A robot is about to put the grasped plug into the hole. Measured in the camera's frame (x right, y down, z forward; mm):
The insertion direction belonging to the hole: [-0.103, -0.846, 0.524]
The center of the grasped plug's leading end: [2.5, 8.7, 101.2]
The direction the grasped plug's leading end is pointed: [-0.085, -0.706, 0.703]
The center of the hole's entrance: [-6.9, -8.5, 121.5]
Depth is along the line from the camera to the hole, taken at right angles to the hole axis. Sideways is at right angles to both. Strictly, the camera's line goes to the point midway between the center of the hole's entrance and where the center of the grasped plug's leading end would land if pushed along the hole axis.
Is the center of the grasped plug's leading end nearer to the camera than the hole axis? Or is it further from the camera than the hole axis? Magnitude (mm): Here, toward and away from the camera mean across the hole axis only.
nearer, 7.9 mm
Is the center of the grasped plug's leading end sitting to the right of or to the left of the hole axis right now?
right
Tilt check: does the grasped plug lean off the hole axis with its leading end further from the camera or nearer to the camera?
further
